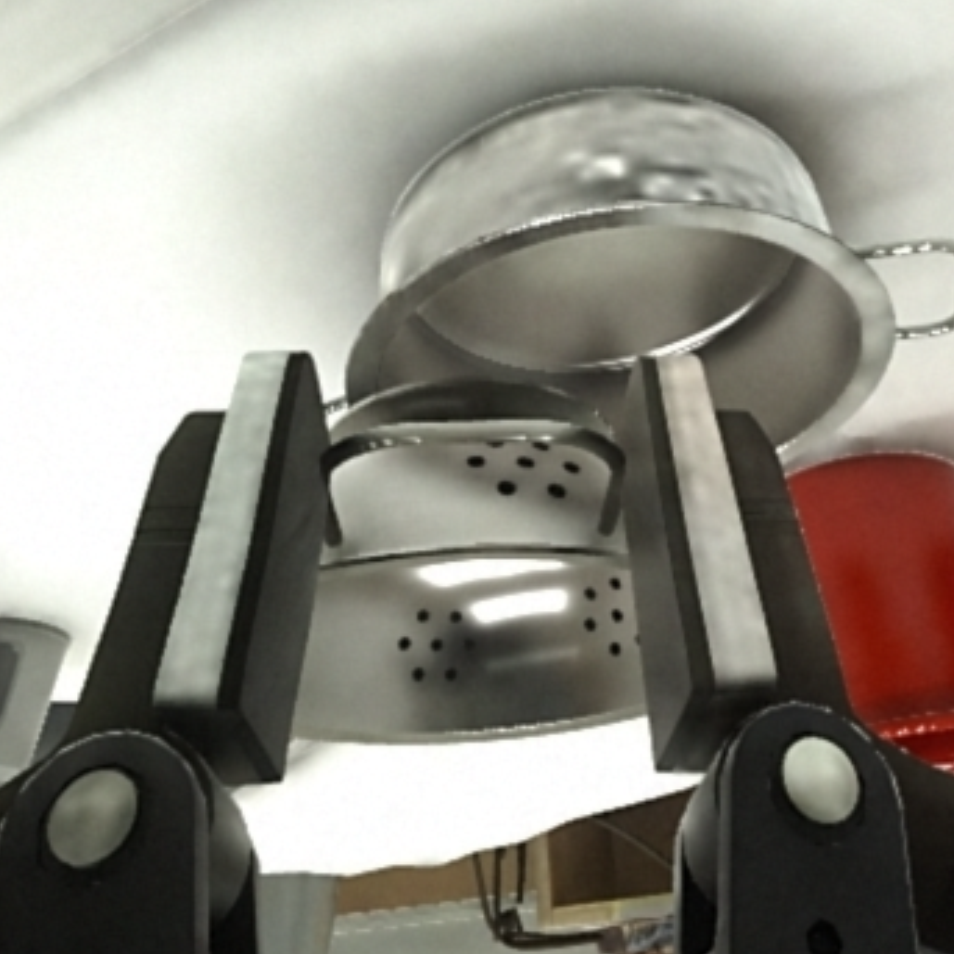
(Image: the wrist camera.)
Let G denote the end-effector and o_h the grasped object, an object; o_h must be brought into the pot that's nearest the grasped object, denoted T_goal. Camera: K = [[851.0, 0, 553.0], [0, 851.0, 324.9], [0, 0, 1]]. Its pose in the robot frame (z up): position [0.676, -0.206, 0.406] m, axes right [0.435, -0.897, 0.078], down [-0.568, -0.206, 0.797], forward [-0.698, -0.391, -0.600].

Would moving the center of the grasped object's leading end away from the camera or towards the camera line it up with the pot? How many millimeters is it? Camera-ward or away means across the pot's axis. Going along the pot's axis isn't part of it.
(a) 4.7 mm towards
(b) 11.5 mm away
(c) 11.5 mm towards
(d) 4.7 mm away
c
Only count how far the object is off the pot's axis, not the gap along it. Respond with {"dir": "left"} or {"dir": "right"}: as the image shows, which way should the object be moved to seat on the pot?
{"dir": "right"}
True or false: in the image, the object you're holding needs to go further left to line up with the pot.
False
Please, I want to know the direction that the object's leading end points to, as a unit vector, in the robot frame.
[-0.01, -0.01, -1.00]
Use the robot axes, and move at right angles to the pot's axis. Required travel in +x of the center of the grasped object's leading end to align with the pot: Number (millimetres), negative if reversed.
+23.9
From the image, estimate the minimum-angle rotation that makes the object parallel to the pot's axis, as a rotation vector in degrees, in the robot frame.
[0, 0, 0]
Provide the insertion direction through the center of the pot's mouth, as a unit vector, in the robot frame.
[0.00, 0.00, -1.00]
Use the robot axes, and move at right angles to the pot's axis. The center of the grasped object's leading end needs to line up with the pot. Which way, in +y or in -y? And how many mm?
-y, 20.7 mm
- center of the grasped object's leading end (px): [470, 458]
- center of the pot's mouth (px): [620, 396]
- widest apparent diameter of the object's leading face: 293 px
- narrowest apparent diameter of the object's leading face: 144 px
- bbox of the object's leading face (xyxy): [320, 376, 613, 520]
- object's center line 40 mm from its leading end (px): [474, 672]
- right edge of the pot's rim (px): [860, 376]
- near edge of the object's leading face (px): [451, 377]
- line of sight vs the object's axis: 61°
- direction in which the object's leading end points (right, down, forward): [-0.08, -0.79, 0.61]
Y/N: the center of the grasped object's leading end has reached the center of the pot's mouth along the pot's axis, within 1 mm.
no
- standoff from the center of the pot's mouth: 4.0 mm
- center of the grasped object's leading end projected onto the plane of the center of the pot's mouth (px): [469, 440]
